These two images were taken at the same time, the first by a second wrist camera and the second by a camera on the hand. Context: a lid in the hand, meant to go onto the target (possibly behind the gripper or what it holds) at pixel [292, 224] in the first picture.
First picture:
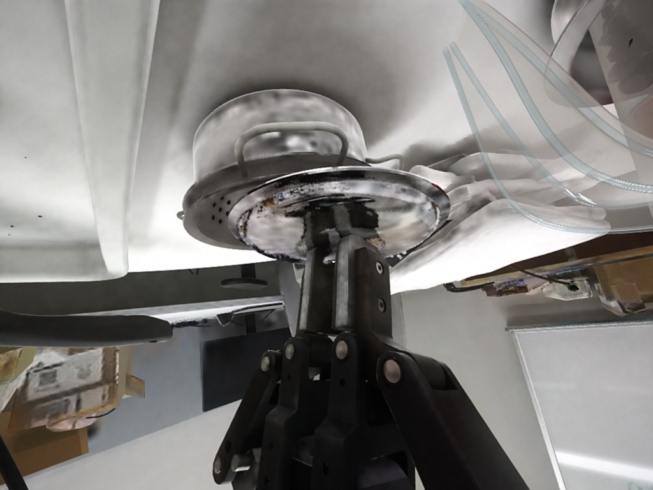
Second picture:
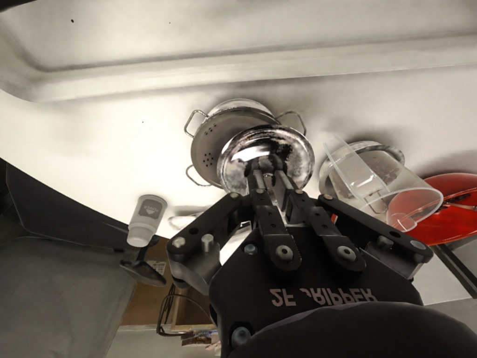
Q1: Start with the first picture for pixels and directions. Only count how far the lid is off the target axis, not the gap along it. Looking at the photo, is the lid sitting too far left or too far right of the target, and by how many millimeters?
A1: Too far right, 22 mm
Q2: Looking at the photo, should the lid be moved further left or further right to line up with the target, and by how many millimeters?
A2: Further left, 22 mm
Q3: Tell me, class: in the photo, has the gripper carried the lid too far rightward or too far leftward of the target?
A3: It has carried it too far rightward.
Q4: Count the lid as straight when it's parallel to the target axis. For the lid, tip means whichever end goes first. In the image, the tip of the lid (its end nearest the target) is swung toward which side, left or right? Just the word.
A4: right
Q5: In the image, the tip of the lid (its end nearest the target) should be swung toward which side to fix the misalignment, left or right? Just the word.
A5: left
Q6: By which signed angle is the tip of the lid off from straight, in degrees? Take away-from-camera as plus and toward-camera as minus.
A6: +5°
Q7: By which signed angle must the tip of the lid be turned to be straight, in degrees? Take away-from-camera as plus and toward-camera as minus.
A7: -5°
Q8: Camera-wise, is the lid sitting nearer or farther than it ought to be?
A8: nearer
